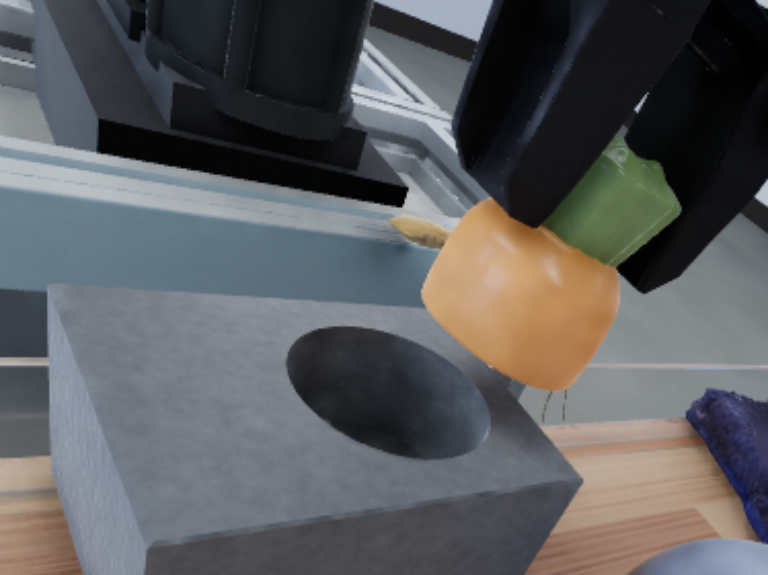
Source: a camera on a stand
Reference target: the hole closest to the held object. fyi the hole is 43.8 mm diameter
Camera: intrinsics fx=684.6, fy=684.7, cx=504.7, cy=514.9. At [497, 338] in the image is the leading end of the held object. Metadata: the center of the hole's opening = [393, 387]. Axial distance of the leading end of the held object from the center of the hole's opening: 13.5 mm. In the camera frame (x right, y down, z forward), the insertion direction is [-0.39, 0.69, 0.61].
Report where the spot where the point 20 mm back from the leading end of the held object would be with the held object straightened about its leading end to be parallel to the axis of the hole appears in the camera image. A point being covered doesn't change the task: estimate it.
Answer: [536, 252]
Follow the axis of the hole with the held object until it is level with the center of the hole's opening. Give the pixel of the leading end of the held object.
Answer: [474, 389]
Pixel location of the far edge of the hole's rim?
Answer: [416, 342]
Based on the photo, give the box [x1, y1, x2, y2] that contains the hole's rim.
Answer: [286, 326, 490, 459]
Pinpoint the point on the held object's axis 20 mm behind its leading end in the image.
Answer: [549, 256]
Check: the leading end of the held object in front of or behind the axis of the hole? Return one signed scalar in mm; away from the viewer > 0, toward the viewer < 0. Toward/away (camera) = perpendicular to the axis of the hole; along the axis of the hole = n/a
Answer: 13.0
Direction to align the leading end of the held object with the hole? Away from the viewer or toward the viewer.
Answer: Toward
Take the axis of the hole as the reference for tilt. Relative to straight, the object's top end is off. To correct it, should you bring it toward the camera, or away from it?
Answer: toward
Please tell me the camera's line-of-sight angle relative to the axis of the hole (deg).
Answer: 57.8
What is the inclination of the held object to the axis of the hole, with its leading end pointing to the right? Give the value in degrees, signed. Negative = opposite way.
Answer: -8.1
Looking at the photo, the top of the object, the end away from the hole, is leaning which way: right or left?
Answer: right
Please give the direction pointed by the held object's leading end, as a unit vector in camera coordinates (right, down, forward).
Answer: [-0.53, 0.70, 0.48]
